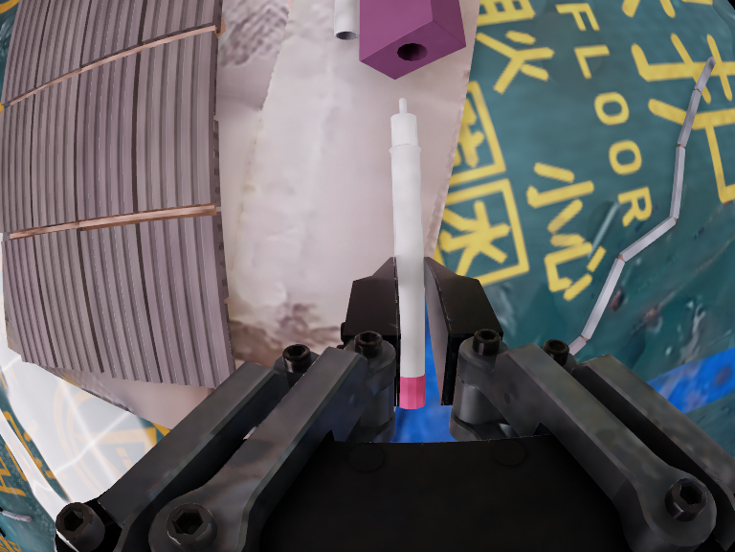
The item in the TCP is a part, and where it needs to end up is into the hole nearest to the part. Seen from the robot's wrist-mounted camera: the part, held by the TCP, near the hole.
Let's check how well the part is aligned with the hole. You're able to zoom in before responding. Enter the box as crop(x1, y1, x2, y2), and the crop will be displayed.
crop(310, 10, 550, 250)
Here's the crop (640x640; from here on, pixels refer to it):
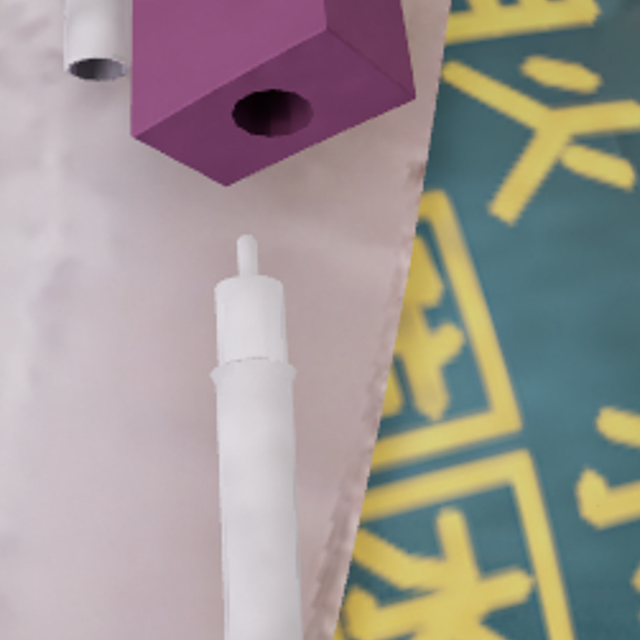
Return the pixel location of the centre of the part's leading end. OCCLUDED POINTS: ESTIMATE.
[246, 235]
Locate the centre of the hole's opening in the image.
[272, 113]
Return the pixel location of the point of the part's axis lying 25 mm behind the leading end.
[254, 399]
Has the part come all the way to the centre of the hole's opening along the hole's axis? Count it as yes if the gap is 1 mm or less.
no
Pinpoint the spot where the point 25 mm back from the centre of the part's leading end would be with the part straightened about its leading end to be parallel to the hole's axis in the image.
[251, 394]
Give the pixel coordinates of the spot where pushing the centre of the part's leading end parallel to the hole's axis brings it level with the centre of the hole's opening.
[240, 103]
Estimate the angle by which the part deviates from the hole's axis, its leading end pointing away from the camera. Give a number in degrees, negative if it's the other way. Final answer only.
-5
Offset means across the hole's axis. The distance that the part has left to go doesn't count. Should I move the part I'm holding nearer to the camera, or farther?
I should move it farther.
